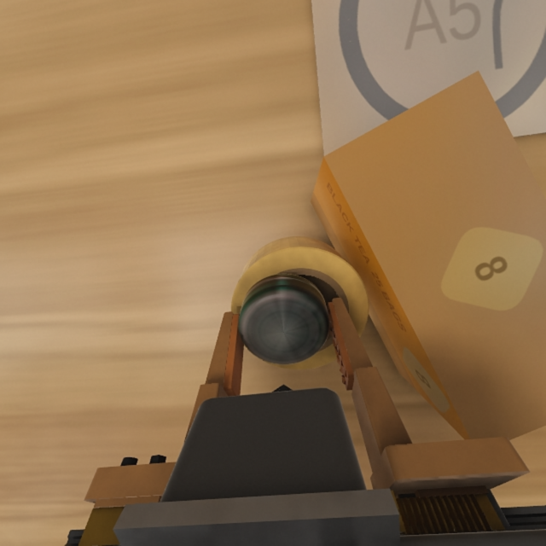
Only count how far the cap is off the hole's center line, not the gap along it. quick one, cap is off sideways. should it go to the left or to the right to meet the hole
to the right
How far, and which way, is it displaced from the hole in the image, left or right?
8 mm left
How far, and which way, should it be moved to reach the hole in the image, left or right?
8 mm right
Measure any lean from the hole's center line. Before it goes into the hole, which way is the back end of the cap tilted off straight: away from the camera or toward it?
The back end is tilted 4° away from the camera.
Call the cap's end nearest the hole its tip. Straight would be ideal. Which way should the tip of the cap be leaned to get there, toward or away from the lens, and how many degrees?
Away from the lens, 4°
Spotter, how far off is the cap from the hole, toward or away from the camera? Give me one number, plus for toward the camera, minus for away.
+5 mm
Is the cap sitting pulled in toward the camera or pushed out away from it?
Pulled in toward the camera, 5 mm.
